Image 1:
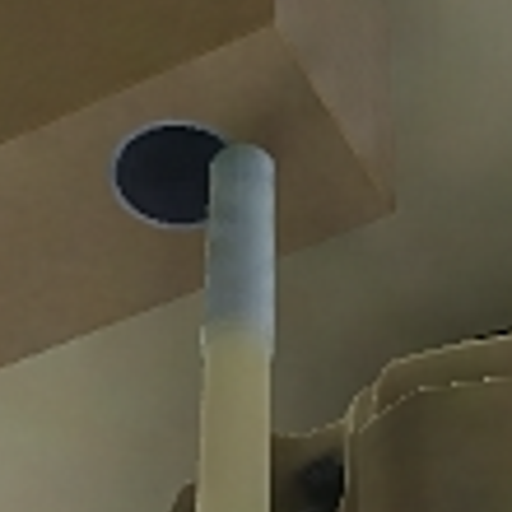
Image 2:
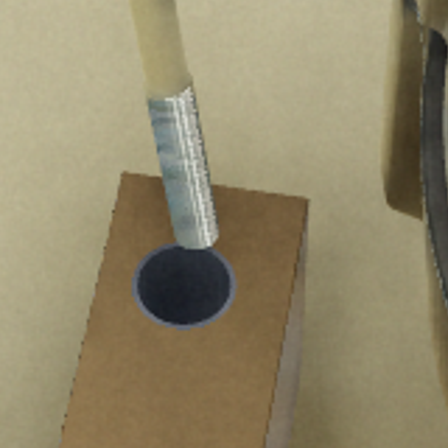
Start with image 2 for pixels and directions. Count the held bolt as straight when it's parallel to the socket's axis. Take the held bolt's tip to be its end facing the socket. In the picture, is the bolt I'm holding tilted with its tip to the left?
No

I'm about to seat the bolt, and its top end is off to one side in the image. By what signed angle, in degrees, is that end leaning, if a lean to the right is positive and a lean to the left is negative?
-6°

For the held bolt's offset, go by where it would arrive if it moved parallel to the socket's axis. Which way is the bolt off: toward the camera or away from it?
Away from the camera, 5.2 mm.

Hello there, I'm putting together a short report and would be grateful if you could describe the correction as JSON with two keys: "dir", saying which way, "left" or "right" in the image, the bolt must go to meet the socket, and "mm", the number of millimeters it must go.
{"dir": "left", "mm": 1.6}

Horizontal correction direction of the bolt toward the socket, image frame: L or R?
L

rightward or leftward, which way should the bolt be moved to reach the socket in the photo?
leftward

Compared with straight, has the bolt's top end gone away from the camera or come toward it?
Away

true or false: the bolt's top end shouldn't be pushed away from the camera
true

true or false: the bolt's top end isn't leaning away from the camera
false
